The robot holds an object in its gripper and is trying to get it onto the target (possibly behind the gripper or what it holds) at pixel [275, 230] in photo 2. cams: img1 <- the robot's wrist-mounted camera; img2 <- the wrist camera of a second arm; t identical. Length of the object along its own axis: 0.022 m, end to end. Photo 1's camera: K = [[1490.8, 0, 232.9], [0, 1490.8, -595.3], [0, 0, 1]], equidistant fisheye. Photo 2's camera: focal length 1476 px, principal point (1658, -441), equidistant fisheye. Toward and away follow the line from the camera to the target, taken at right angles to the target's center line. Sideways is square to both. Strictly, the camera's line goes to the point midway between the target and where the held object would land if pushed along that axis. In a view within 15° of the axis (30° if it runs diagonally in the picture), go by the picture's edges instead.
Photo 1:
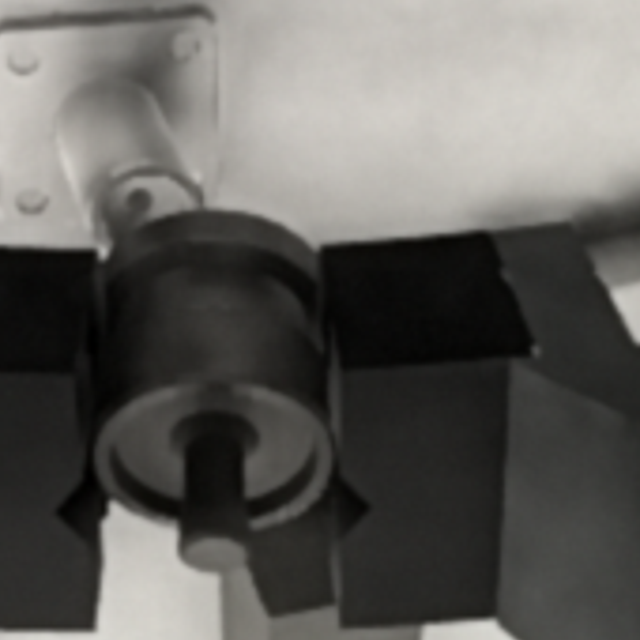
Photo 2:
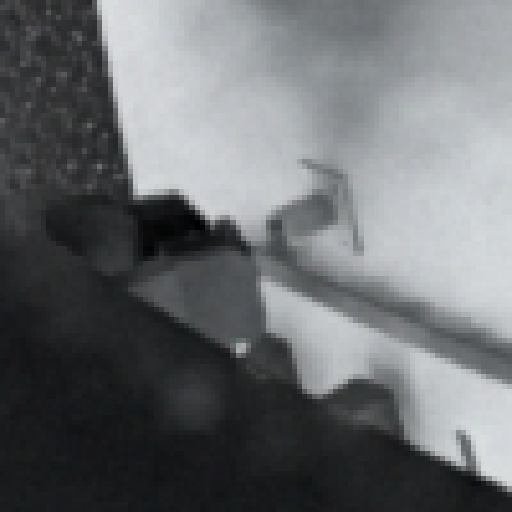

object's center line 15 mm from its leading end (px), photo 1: (213, 461)
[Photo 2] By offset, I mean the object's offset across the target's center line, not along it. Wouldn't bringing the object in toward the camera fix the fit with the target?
No
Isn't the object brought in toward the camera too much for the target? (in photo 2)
Yes
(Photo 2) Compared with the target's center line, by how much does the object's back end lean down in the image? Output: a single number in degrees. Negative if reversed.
1
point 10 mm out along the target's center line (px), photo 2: (241, 244)
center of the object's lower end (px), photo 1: (212, 294)
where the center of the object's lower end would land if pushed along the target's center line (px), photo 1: (173, 214)
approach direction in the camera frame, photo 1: [-0.25, 0.03, 0.97]
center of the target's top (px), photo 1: (146, 215)
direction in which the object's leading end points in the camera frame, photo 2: [0.26, -0.11, 0.96]
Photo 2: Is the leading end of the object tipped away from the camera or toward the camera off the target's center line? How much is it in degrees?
16 degrees toward
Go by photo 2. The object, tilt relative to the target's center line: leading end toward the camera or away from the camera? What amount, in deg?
16 degrees toward
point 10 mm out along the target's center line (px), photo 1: (178, 287)
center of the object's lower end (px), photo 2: (242, 249)
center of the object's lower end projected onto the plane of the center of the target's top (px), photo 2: (280, 233)
